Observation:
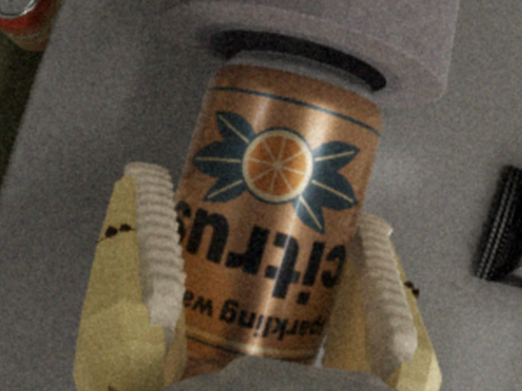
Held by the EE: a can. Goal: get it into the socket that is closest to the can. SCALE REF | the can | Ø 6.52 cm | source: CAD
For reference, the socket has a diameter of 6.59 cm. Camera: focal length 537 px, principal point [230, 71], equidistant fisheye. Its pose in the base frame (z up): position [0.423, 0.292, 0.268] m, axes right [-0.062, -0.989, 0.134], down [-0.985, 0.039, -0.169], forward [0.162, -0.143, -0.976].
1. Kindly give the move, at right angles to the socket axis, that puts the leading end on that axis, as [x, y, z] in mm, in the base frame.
[1.3, 3.7, 3.1]
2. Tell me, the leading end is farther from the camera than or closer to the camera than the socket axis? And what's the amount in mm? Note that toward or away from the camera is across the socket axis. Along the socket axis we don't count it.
Unclear from this view: somewhere between 1.0 mm closer and 11.0 mm farther. A closer look or another angle would help.
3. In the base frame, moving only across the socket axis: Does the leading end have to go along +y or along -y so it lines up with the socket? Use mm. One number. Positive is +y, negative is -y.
3.7
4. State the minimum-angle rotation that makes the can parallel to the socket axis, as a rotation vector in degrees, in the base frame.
[0, 0, 0]
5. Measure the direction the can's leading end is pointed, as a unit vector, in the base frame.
[0.94, -0.34, 0.01]
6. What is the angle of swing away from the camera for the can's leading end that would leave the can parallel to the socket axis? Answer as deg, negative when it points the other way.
0.4
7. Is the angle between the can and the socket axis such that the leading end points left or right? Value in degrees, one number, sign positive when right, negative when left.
0.4
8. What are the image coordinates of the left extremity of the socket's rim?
[209, 42]
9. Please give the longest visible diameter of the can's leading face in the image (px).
145
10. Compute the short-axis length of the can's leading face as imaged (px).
33
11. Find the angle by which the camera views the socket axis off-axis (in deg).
75.9
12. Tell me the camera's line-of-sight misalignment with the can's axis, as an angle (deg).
77.2
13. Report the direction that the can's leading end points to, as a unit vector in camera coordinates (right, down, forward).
[0.27, -0.94, 0.19]
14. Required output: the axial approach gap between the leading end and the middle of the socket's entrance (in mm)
2.1
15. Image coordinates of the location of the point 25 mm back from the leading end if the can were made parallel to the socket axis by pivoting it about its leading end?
[286, 140]
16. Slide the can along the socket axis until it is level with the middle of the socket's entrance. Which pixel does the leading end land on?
[304, 69]
